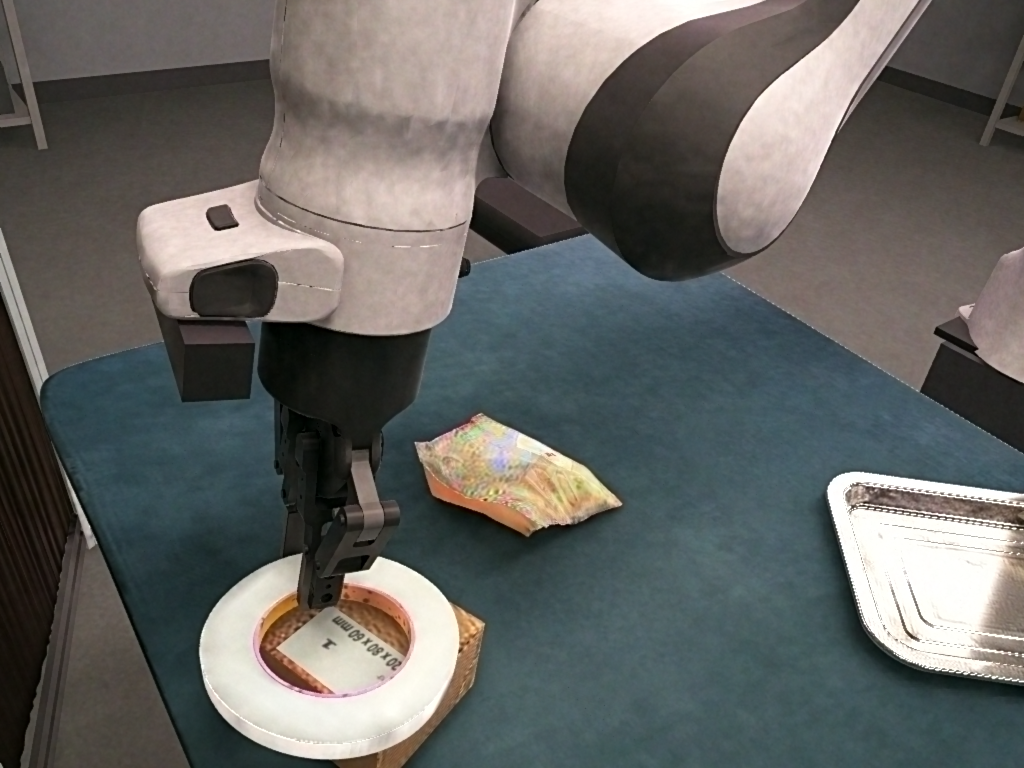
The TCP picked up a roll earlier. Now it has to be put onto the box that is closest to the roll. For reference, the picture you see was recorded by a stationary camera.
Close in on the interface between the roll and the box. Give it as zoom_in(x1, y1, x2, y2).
zoom_in(20, 148, 640, 768)
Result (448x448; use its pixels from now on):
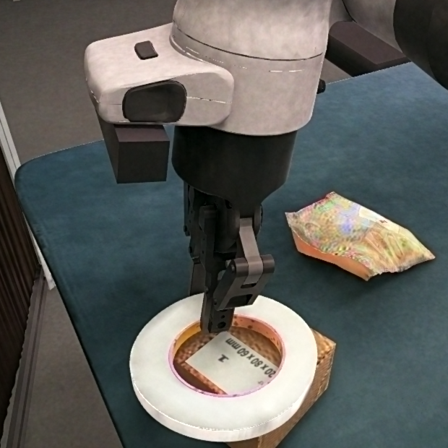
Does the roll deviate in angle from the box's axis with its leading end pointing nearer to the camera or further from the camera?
nearer
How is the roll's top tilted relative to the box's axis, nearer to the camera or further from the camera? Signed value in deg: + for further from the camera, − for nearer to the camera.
4
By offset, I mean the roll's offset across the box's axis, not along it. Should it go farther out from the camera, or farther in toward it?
Farther out from the camera, 26.3 mm.
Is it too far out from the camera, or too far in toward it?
Too far in toward the camera, 26.3 mm.
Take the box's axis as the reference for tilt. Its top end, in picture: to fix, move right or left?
left
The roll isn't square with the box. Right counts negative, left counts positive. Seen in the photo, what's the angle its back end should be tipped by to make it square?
7°
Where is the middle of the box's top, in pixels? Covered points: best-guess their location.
[241, 341]
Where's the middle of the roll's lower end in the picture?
[228, 362]
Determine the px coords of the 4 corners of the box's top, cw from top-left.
[143, 340], [227, 274], [337, 343], [260, 426]
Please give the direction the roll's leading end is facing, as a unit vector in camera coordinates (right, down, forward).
[-0.19, 0.85, 0.49]
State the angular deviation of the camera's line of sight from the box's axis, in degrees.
39 deg
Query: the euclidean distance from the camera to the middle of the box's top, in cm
48.5 cm
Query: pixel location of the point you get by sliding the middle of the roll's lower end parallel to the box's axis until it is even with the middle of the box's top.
[229, 373]
